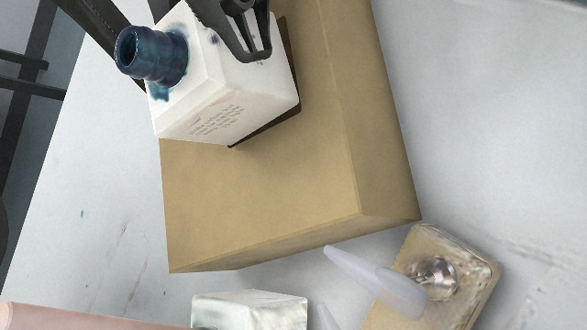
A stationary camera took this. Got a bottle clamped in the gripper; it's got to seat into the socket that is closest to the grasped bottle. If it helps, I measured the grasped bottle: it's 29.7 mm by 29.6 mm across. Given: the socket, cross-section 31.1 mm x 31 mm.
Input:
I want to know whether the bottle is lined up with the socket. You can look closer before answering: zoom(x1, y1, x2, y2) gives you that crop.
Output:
zoom(90, 0, 360, 270)
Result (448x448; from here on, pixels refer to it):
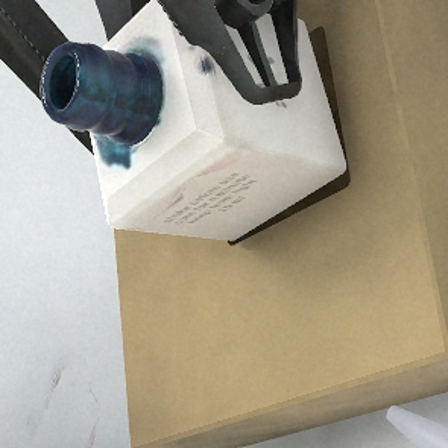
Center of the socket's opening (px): (274, 139)
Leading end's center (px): (269, 134)
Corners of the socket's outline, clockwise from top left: (210, 102), (323, 23), (351, 184), (228, 248)
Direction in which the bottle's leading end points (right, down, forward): [0.64, 0.05, 0.77]
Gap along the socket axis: 1.6 mm
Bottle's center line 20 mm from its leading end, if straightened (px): (178, 104)
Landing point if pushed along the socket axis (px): (275, 137)
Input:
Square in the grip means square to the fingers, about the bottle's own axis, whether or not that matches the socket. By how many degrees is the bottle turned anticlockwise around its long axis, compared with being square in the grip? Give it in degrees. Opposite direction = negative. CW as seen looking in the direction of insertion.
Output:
6
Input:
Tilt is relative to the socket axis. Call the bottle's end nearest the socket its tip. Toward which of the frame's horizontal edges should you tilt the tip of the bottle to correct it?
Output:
Toward the bottom edge
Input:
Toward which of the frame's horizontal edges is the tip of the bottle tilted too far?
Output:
Toward the top edge
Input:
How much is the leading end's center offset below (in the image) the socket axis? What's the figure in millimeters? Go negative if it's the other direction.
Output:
-0.5
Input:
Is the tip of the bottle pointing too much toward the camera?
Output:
No
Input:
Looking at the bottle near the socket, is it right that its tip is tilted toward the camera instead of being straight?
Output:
No
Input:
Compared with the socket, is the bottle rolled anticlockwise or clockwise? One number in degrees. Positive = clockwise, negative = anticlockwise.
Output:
-4
